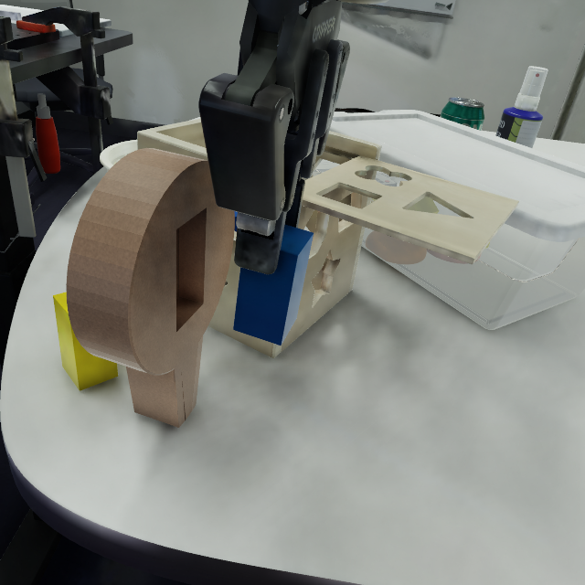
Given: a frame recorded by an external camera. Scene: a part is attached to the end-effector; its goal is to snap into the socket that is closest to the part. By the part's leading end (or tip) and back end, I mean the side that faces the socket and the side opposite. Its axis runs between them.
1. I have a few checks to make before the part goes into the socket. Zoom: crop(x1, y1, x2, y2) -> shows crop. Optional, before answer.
crop(110, 140, 390, 420)
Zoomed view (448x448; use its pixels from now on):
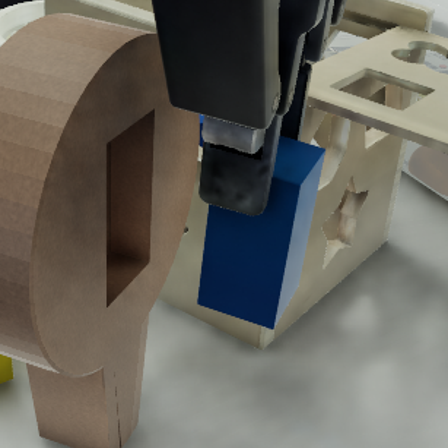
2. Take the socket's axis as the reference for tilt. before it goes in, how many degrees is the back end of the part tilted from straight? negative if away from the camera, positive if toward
-2°
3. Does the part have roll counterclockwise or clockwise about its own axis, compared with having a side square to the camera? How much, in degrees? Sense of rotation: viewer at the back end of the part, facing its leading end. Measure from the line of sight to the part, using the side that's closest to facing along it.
33 degrees counterclockwise
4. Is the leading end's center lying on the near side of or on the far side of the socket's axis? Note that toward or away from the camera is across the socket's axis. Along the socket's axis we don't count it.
far side
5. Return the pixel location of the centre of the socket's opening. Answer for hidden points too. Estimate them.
(130, 209)
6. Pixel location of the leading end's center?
(221, 216)
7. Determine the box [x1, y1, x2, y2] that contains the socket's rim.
[106, 108, 154, 308]
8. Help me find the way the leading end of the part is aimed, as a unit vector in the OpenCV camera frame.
[-0.94, -0.30, 0.18]
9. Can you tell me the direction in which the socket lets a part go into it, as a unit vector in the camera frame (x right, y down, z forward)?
[-0.94, -0.26, 0.21]
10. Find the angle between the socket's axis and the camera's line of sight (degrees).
67
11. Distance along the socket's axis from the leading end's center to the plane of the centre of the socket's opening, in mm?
28.3 mm
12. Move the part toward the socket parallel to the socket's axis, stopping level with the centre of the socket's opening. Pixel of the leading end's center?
(147, 196)
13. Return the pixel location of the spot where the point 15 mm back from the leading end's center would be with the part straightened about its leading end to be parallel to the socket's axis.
(261, 226)
